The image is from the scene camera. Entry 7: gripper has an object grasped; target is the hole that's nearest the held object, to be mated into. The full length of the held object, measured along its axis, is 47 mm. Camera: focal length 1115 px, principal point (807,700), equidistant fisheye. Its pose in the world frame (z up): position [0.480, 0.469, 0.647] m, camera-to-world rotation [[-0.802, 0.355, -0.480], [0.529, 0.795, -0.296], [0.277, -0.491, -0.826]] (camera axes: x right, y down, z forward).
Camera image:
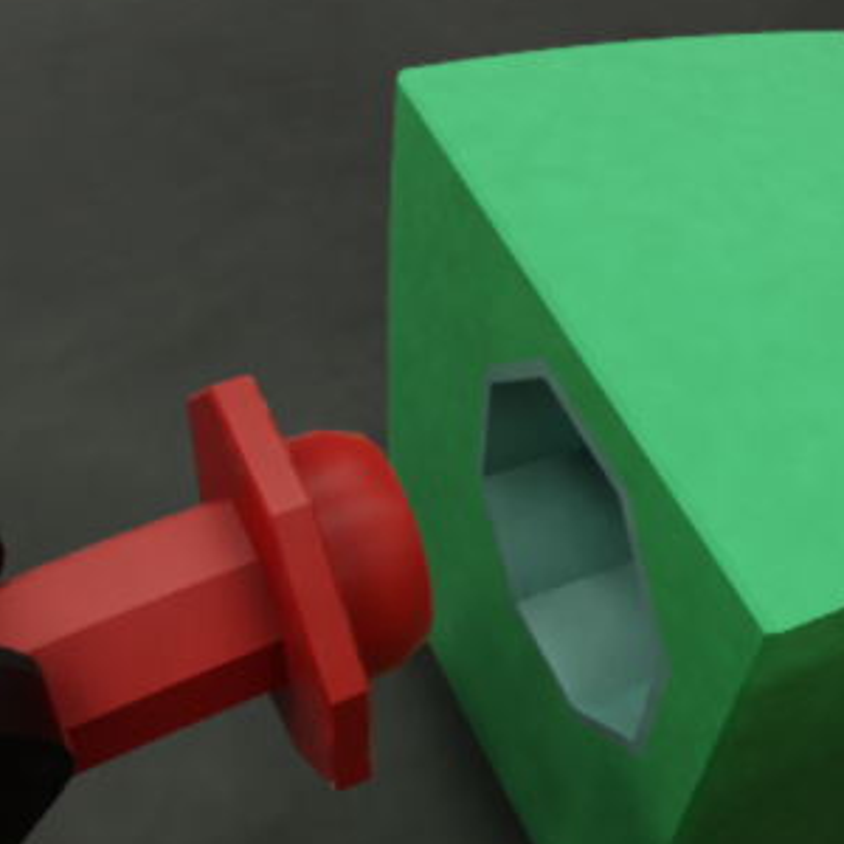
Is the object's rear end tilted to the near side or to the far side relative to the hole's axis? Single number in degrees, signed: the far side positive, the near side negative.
-4
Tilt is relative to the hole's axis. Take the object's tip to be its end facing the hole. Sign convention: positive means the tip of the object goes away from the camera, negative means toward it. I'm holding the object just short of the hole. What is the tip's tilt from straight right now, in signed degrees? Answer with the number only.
4
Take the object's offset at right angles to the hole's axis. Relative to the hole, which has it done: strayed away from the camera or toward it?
toward
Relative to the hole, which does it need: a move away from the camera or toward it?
away
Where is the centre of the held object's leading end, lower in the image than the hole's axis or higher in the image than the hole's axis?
Higher
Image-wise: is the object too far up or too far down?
Too far up
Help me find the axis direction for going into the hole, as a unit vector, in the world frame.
[-1.00, 0.00, 0.00]
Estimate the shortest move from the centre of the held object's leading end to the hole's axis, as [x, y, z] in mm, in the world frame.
[0.0, 0.9, -8.6]
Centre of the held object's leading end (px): (388,538)
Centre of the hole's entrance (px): (558,558)
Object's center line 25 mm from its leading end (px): (61,666)
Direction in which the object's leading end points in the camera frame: [0.76, -0.37, 0.54]
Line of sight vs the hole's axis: 71°
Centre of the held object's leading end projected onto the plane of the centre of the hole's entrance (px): (564,481)
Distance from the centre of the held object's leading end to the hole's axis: 8.7 mm
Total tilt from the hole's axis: 4°
